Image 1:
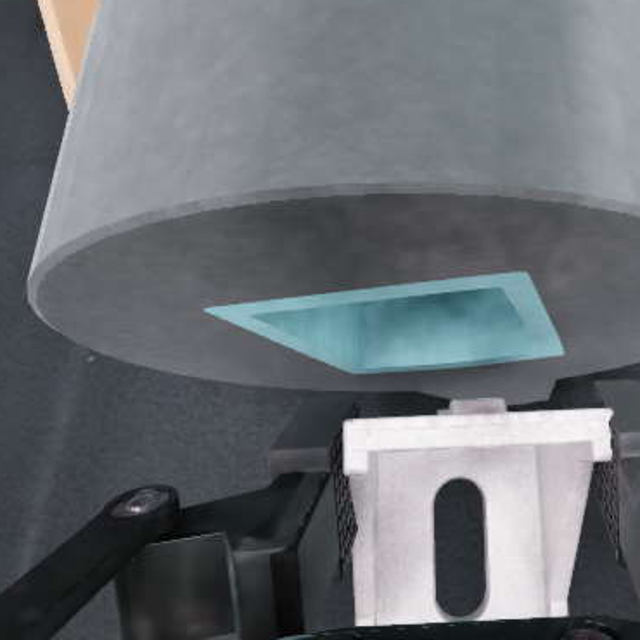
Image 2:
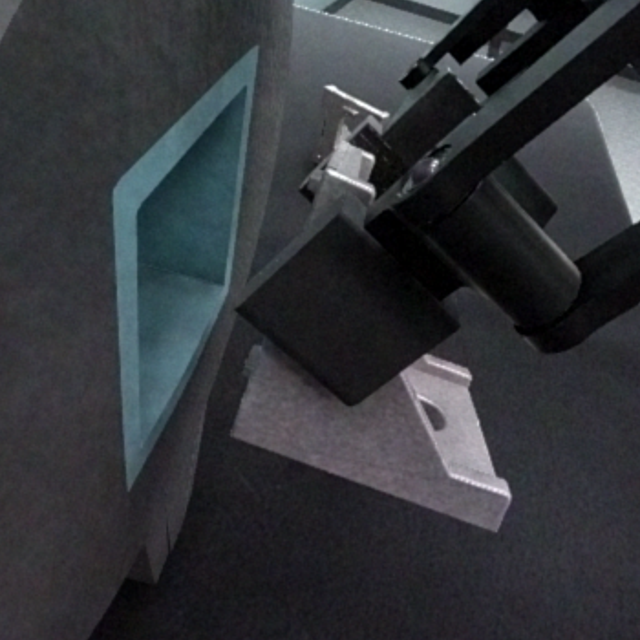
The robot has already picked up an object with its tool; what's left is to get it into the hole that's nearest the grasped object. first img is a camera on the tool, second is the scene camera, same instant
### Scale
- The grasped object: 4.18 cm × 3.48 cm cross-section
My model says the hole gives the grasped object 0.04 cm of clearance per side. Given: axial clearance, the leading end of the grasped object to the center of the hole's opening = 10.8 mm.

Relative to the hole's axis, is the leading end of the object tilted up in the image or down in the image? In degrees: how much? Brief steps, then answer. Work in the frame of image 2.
Leading end at (277, 273)
30 mm back along its center line: (455, 337)
If it were straight, that would be at (462, 322)
The difference has a component of 17.0 px down in the image
At about 6.38 px/mm, that's 17.0 / 6.38 = 2.7 mm
Its back end leans asin(2.7 / 30) = 5° that way, so its leading end points up in the image
Answer: up, 5°
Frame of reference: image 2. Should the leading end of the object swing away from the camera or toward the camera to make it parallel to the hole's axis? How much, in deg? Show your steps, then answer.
If it were straight, the object would be seen about 84° from end-on
It's seen about 87° from end-on
Its back end leans 87 - 84 = 3° away from the camera, so its leading end points toward the camera
Answer: away, 3°
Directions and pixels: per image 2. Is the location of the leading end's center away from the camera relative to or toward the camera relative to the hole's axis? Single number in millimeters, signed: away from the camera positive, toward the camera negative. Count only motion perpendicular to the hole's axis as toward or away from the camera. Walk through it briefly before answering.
Image 2: leading end at (277, 273), hole at (195, 265)
Image 1: leading end at (465, 404), hole at (419, 337)
Let g be the gap along the axis, d the offset away from image 2's camera, and s the offset downward in image 2
s ≈ -2.1 mm
In image 2 it looks 12.2 mm out along the axis: 0.97 g + 0.24 d = 12.2
In image 1 it looks 7.3 mm across the axis (right is positive): 0.92 d - 0.4 s = 7.3
Solving: g = 10.8 mm, d = 7.0 mm
Answer: 7.0
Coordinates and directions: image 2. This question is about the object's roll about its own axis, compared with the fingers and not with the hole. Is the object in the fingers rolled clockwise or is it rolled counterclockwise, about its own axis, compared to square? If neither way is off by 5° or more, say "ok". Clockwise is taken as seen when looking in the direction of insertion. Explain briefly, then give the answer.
Across its leading end, its midline runs from (244, 364) to (313, 170)
Square in the fingers, that would run from (248, 356) to (311, 174)
So it's rolled about 9° clockwise
Answer: clockwise
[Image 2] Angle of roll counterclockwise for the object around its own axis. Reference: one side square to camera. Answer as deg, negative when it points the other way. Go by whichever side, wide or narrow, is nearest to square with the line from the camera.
21
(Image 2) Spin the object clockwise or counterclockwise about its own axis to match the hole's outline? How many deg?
counterclockwise, 20°
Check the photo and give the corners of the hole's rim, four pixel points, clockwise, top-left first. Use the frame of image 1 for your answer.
(247, 314), (500, 286), (544, 354), (366, 370)
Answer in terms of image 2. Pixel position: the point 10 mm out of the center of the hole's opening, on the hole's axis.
(263, 283)
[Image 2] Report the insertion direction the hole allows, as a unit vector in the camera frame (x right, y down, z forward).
[-0.97, -0.26, -0.01]
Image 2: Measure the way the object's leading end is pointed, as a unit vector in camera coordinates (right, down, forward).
[-0.94, -0.35, -0.05]
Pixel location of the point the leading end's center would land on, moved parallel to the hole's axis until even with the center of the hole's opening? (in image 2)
(209, 255)
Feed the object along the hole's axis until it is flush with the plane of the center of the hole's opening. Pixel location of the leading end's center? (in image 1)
(463, 337)
